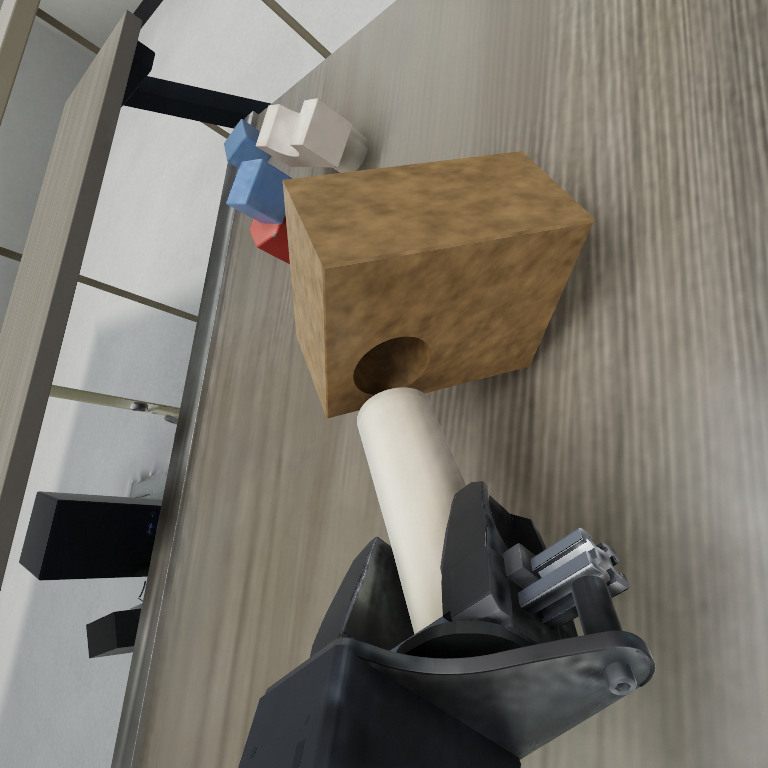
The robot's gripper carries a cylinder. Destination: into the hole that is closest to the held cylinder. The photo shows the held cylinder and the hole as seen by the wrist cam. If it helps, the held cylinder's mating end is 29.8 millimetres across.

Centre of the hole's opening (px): (392, 367)
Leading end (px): (393, 413)
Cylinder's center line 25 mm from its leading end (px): (411, 464)
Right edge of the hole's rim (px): (430, 348)
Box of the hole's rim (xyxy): [353, 336, 430, 394]
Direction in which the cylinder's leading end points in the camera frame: [-0.24, -0.68, 0.69]
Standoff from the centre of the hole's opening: 12.8 mm
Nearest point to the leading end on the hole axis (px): (405, 391)
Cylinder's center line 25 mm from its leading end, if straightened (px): (419, 467)
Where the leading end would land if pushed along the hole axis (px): (382, 389)
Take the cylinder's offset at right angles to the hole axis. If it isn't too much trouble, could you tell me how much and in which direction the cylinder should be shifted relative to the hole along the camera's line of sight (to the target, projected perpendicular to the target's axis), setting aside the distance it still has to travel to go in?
10.2 mm toward the camera
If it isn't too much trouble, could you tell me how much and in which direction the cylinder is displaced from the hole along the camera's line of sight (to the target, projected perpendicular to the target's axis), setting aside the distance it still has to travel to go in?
10.2 mm away from the camera
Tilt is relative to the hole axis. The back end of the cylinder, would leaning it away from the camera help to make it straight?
Yes
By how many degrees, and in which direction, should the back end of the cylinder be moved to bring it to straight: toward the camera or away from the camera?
9°, away from the camera
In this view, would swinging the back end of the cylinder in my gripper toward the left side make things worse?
Yes
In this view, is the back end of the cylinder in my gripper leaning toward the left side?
Yes
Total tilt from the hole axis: 10 degrees
